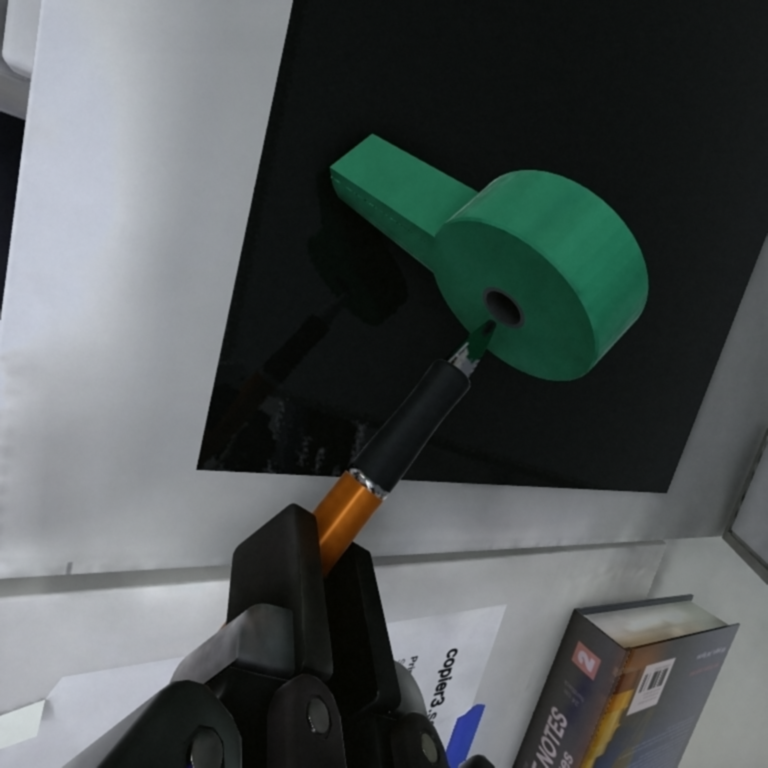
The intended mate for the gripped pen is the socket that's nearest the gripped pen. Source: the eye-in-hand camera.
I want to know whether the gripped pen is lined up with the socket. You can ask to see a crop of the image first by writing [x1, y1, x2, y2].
[410, 250, 550, 390]
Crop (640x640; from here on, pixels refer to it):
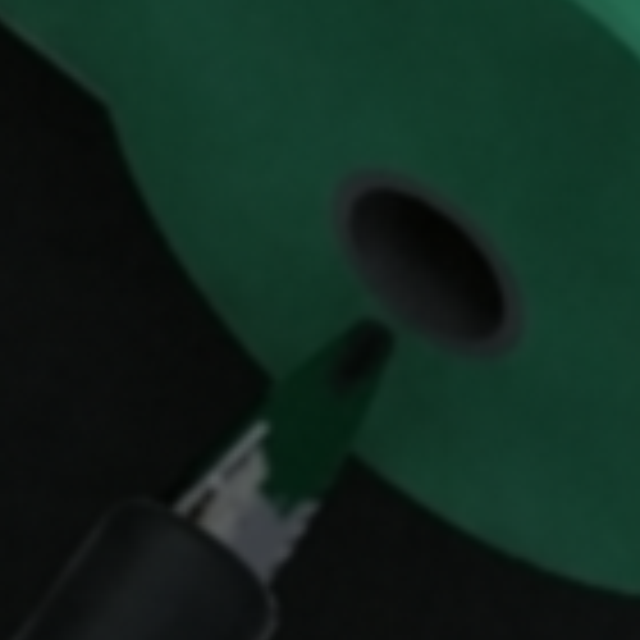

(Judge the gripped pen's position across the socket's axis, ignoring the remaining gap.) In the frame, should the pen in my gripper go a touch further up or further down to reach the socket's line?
up

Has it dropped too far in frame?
Yes

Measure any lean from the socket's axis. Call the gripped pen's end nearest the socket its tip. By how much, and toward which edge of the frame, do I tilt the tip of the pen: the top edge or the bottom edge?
7° toward the bottom edge

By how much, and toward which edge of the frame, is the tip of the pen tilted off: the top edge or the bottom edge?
7° toward the top edge

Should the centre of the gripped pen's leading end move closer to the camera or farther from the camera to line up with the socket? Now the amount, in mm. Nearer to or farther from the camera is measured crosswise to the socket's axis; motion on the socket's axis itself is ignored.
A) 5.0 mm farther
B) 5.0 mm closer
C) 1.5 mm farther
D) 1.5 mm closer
B

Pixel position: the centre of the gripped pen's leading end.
(378, 330)

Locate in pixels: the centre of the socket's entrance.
(425, 266)

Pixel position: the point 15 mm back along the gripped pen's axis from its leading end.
(230, 520)

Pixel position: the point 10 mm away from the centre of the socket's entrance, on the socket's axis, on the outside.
(308, 379)

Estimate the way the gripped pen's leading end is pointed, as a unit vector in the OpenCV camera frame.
[0.62, -0.76, 0.17]

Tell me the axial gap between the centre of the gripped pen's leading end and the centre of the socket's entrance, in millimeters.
2.4

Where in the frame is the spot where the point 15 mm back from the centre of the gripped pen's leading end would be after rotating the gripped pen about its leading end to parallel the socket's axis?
(208, 497)

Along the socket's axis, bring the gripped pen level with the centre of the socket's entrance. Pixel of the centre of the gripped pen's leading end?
(404, 305)
